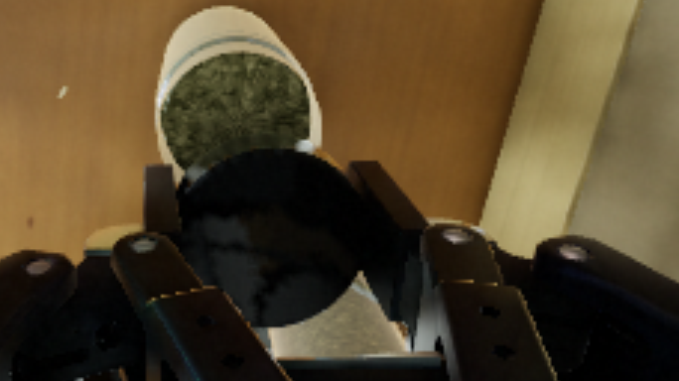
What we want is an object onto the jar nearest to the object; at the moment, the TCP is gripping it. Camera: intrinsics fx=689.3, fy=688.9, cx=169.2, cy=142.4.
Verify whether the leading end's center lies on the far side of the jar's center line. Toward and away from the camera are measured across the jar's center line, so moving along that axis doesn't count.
Yes
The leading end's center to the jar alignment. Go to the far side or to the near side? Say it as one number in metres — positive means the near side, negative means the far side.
0.022
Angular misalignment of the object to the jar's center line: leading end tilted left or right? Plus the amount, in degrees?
3 degrees left
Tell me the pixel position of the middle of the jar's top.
(237, 124)
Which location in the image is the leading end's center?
(261, 220)
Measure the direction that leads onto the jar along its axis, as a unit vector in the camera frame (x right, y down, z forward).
[0.03, -0.29, 0.96]
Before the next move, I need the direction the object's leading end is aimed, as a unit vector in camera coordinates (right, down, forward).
[-0.02, -0.30, 0.95]
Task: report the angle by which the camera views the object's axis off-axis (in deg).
26
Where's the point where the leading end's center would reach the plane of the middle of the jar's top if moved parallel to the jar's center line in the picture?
(257, 202)
